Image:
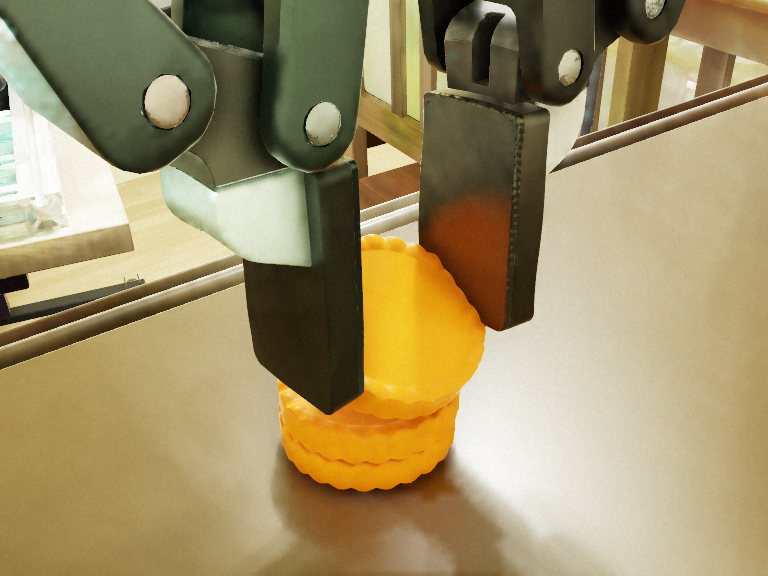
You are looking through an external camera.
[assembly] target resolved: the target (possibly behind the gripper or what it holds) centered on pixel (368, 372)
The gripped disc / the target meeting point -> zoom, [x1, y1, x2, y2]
[200, 170, 540, 510]
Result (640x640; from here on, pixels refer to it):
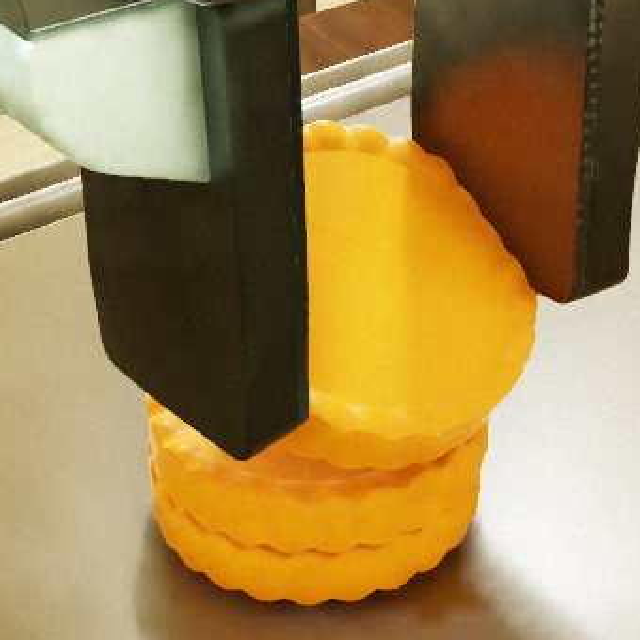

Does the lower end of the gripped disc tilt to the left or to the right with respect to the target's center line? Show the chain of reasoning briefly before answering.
Lower end at (344, 308)
10 mm back along its center line: (381, 247)
If it were straight, that would be at (340, 213)
The difference has a component of 38.7 px to the right
At about 11.75 px/mm, that's 38.7 / 11.75 = 3.3 mm
Its top leans asin(3.3 / 10) = 19° that way, so its lower end points to the left
Final answer: left

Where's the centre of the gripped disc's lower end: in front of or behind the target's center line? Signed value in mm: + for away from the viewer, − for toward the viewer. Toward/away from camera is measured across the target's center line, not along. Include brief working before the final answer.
Lower end at (344, 308), target at (317, 381)
Gap along the axis ≈ 9.5 mm
Pushed straight on, it lands at (347, 391)
Its miss has a component of 12.0 px toward the viewer
Scale that way ≈ 6.73 px/mm
Offset = 12.0 / 6.73 = 1.8 mm
Final answer: -1.8

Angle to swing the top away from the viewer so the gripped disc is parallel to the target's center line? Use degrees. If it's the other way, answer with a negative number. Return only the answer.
23

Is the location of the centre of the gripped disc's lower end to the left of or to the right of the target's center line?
right

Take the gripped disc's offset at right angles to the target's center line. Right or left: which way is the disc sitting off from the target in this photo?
right

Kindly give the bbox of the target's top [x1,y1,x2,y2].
[146, 283, 488, 499]

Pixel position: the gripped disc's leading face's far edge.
(358, 169)

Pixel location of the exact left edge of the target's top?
(144, 389)

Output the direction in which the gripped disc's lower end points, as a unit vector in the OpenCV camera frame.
[-0.32, 0.55, 0.77]

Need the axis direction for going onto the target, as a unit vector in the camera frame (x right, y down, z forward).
[0.03, 0.84, 0.54]
